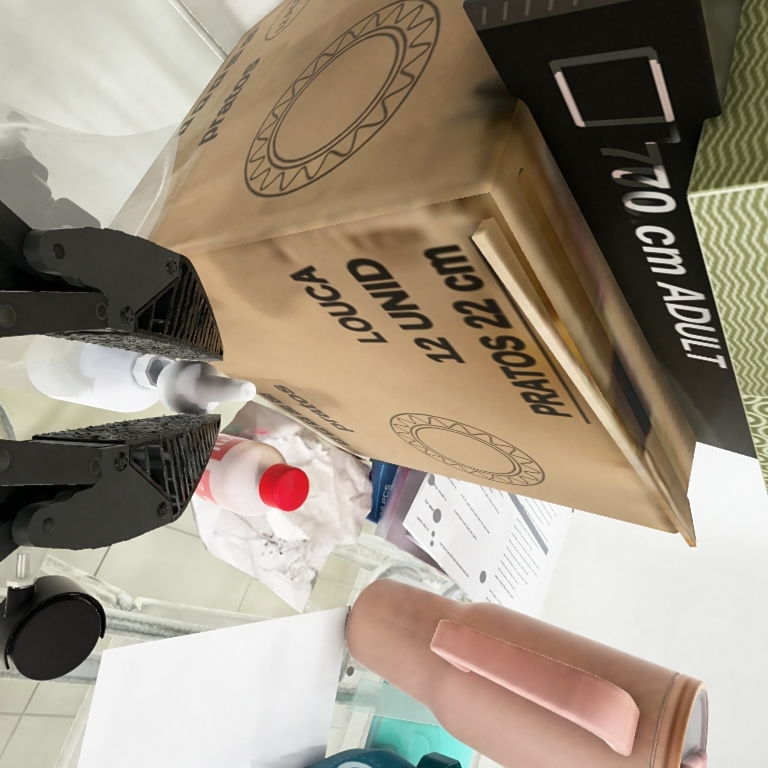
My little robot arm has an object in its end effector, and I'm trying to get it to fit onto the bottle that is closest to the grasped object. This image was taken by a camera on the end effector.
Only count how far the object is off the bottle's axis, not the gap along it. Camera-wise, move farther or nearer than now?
Farther
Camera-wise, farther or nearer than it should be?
Nearer
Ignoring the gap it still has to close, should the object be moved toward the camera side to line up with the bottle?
No
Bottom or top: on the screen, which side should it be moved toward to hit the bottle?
top
